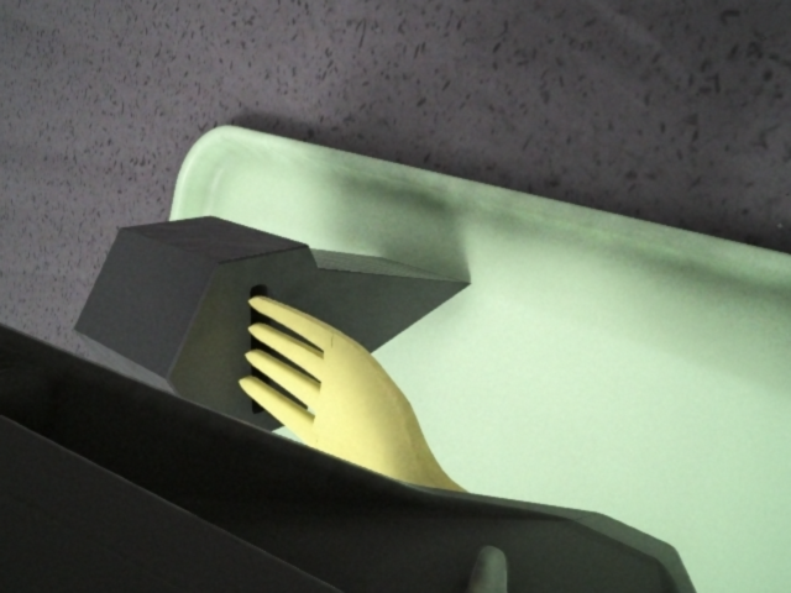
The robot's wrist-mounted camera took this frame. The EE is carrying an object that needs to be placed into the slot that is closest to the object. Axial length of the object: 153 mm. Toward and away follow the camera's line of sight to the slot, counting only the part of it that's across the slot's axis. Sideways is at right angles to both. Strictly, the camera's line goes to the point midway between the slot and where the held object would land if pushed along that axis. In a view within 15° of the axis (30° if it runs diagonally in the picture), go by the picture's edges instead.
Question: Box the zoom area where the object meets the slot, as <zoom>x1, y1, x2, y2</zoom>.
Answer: <zoom>110, 110, 510, 510</zoom>
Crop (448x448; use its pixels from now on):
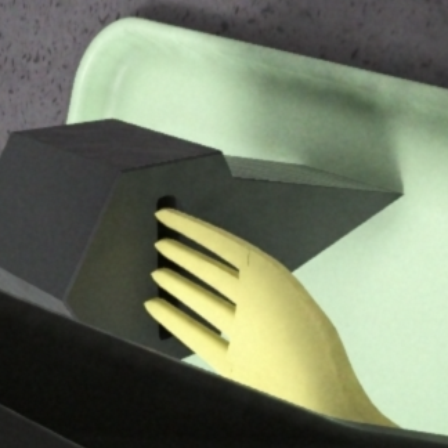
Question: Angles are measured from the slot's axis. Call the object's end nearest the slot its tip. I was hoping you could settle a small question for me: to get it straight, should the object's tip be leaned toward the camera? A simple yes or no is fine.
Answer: No
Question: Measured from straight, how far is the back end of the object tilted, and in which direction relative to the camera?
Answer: 6°, away from the camera
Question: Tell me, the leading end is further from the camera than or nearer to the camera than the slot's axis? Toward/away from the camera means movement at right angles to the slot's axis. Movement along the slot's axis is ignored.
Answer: Nearer
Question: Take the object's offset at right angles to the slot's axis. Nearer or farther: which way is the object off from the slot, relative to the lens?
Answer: Nearer
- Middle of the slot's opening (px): (174, 267)
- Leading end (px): (156, 257)
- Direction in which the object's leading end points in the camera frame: [-0.76, -0.39, 0.53]
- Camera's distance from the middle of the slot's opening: 16.0 cm
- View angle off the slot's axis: 45°
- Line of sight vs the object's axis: 50°
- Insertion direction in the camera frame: [-0.76, -0.25, 0.60]
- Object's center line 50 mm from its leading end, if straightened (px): (383, 356)
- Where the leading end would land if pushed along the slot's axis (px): (148, 254)
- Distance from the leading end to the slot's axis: 7.2 mm
